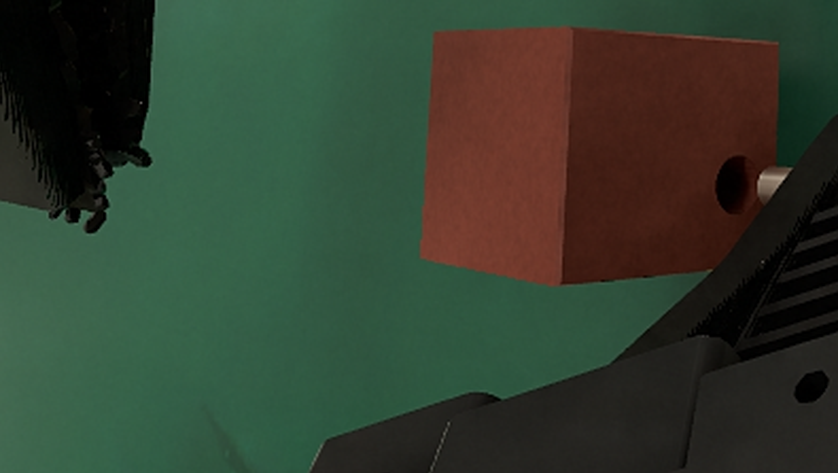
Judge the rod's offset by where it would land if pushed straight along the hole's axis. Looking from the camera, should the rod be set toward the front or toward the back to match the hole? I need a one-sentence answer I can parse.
It should be set toward the front.
